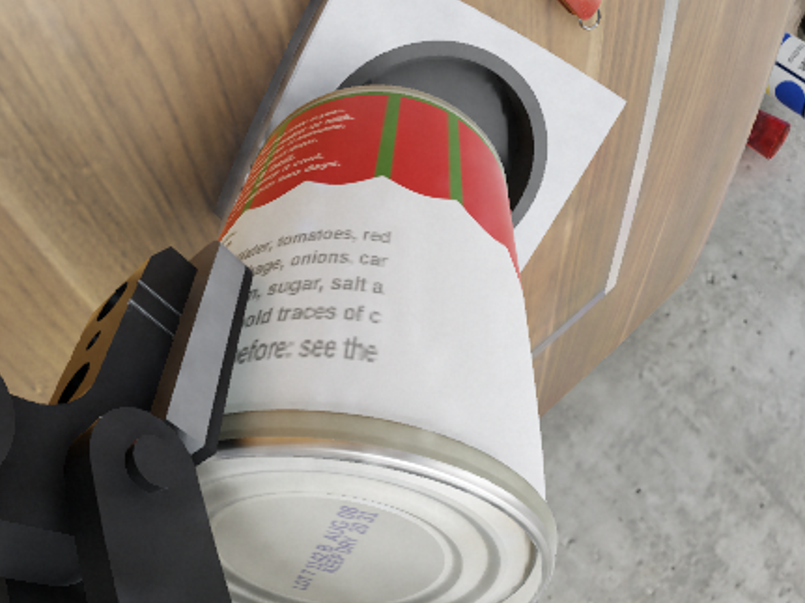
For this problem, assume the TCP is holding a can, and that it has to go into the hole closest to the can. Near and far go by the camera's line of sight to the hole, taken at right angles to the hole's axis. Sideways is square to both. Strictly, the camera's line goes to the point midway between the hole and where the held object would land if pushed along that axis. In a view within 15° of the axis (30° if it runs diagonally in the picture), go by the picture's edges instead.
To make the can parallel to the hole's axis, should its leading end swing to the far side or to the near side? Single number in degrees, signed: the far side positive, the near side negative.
4
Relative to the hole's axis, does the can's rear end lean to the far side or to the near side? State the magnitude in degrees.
Far side, 4°
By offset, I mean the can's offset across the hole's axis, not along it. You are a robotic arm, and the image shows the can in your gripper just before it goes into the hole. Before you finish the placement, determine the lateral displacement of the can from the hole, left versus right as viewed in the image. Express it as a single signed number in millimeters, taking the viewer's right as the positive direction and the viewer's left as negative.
-20 mm
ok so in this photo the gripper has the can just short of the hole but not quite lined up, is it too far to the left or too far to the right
too far to the left
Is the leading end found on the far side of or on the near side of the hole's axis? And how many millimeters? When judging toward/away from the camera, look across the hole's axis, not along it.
Near side, 12 mm
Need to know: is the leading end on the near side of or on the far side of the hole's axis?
Near side
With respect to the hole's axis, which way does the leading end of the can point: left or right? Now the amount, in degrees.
Right, 15°
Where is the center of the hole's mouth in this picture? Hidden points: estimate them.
(433, 160)
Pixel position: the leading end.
(378, 204)
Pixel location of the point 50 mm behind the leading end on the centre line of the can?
(359, 337)
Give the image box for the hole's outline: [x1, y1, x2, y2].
[326, 56, 534, 255]
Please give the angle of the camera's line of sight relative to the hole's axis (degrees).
21°
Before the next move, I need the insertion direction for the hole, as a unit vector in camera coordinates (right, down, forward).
[-0.14, -0.56, 0.82]
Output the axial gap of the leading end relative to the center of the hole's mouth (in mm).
41 mm
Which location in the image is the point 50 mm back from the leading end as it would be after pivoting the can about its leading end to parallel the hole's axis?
(413, 300)
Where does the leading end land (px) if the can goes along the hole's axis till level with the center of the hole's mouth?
(361, 157)
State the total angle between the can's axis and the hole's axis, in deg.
16°
